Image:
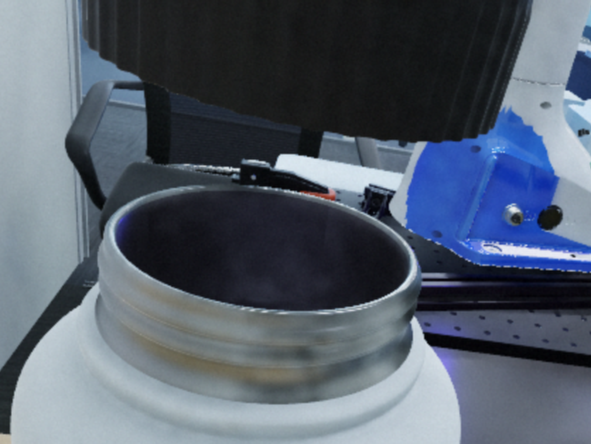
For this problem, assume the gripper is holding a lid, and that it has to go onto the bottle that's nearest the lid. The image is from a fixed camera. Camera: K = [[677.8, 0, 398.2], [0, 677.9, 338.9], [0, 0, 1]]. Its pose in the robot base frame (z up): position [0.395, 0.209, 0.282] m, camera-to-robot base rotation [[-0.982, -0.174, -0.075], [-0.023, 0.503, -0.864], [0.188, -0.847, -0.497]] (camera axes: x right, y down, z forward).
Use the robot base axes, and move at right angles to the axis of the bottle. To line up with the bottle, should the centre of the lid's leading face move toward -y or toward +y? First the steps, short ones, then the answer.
Move to the right ≈ -2.5 mm, along [-0.99, -0.13, 0.00]
Move further from the camera ≈ -3.3 mm, along [0.13, -0.99, 0.00]
y: -2.5 × -0.13 + -3.3 × -0.99 = 3.6 mm
Answer: +y

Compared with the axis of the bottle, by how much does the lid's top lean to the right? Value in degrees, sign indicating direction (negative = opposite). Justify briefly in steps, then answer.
Bottom at (302,71)
10 mm back along its center line: (311,8)
If it were straight, that would be at (309,7)
The difference has a component of 2.4 px to the right
At about 6.26 px/mm, that's 2.4 / 6.26 = 0.4 mm
Its top leans asin(0.4 / 10) = 2° that way, so its bottom points to the left
Answer: 2

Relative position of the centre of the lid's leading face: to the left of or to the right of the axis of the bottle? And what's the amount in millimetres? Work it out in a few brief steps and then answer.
Bottom at (302,71), bottle at (270,238)
Gap along the axis ≈ 29.8 mm
Pushed straight on, it lands at (284,232)
Its miss has a component of 13.4 px to the right
Scale that way ≈ 5.37 px/mm
Offset = 13.4 / 5.37 = 2.5 mm
Answer: 2.5 mm right

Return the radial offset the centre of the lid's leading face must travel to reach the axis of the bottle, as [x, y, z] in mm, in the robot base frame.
[2.0, 3.6, 0.0]

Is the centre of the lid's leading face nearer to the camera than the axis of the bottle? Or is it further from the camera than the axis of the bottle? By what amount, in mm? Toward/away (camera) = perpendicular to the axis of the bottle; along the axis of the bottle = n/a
3.3 mm further

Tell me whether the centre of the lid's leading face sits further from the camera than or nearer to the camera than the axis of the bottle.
Further

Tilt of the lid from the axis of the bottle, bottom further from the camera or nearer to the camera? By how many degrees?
2° further

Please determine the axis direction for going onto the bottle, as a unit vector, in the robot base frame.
[0.00, 0.00, -1.00]

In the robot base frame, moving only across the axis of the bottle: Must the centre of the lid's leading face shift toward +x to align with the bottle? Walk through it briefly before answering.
Move to the right ≈ -2.5 mm, along [-0.99, -0.13, 0.00]
Move further from the camera ≈ -3.3 mm, along [0.13, -0.99, 0.00]
x: -2.5 × -0.99 + -3.3 × 0.13 = 2.0 mm
Answer: Yes

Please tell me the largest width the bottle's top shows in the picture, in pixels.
318

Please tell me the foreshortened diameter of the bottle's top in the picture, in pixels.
127

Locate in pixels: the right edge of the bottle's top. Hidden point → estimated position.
(420,257)

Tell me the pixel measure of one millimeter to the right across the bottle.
5.4

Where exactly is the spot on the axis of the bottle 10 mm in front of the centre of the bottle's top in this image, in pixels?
(275,186)

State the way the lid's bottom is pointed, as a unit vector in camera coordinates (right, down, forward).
[-0.23, 0.83, 0.51]

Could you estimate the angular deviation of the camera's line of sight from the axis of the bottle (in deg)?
67
